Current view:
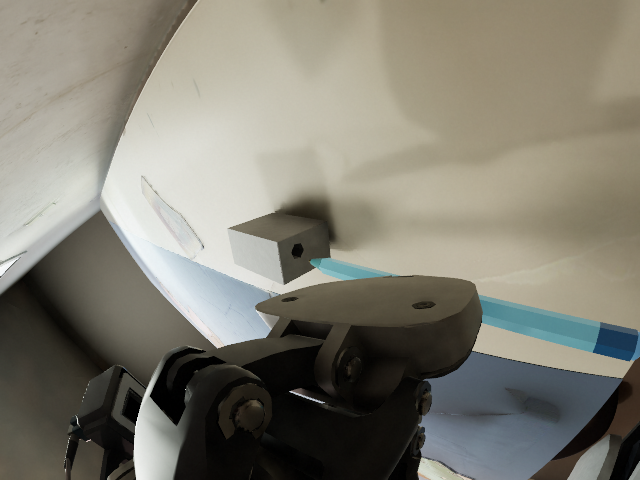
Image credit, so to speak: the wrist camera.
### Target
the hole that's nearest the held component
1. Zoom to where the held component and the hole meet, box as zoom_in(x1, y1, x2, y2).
zoom_in(270, 210, 370, 310)
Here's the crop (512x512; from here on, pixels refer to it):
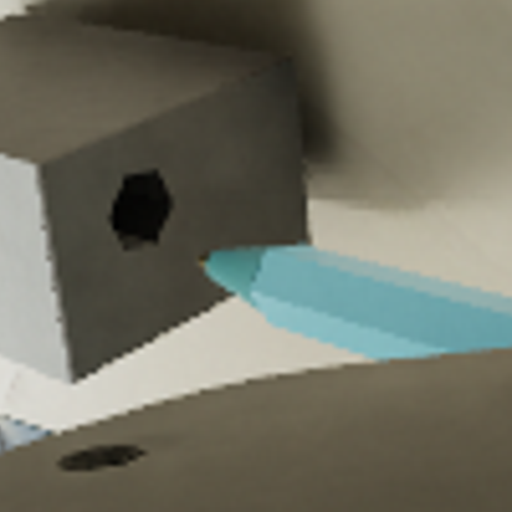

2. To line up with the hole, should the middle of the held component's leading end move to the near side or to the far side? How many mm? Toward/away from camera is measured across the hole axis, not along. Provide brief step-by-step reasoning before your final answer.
Leading end at (198, 258), hole at (141, 210)
Gap along the axis ≈ 11.4 mm
Pushed straight in, it lands at (121, 235)
Its miss has a component of 12.2 px to the near side
Scale that way ≈ 6.81 px/mm
Offset = 12.2 / 6.81 = 1.8 mm
Answer: 1.8 mm to the far side

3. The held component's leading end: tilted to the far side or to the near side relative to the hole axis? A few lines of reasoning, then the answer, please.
Leading end at (198, 258)
30 mm back along its center line: (401, 318)
If it were straight, that would be at (445, 331)
The difference has a component of 39.8 px to the near side
At about 6.5 px/mm, that's 39.8 / 6.5 = 6.1 mm
Its rear end leans asin(6.1 / 30) = 12° that way, so its leading end points to the far side
Answer: Far side

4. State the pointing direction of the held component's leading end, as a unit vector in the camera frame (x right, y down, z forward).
[-0.59, -0.11, 0.80]
